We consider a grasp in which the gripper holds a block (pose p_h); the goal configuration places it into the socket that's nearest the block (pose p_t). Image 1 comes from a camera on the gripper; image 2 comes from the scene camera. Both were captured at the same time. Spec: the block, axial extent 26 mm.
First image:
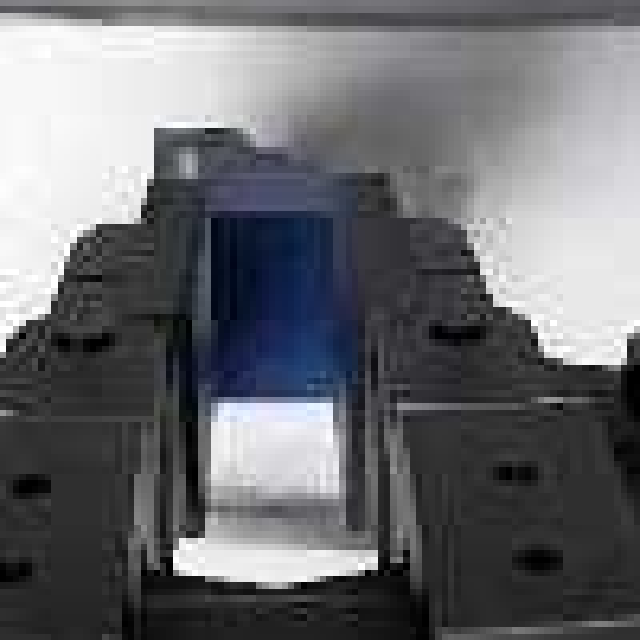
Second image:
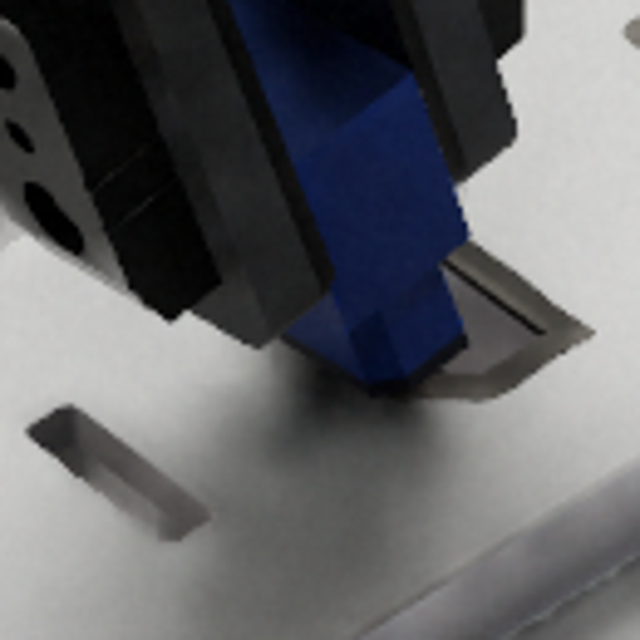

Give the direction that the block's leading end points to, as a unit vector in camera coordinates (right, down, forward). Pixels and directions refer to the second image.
[0.25, 0.74, 0.63]
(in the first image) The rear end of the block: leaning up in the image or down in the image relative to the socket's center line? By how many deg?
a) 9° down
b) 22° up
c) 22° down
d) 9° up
a
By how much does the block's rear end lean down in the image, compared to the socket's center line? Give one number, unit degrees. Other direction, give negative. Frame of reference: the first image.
9
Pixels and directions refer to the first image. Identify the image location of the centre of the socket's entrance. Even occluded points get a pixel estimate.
x=216, y=229
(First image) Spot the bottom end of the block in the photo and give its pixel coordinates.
x=270, y=215
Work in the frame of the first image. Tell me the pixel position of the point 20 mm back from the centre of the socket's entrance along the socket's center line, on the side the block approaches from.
x=177, y=269
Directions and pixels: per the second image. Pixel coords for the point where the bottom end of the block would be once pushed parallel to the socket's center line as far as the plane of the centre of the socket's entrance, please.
x=362, y=361
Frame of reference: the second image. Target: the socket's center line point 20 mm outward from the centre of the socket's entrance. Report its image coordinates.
x=400, y=94
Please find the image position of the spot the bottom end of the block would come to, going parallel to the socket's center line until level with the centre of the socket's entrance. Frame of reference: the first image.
x=274, y=211
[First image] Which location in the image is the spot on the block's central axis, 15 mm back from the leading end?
x=270, y=266
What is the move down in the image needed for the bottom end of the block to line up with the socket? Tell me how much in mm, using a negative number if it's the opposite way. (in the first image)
2
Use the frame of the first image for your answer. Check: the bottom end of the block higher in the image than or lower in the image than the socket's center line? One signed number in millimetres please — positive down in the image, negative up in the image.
-2
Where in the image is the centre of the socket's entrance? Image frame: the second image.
x=411, y=301
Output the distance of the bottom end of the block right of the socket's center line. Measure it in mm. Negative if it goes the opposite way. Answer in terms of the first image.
7
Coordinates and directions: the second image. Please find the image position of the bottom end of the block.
x=360, y=333
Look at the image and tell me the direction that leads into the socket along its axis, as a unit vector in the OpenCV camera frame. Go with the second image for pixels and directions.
[0.02, 0.76, 0.65]
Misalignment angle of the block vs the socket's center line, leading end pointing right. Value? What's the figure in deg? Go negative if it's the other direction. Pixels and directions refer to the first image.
-10
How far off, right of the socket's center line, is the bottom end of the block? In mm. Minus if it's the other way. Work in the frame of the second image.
-4
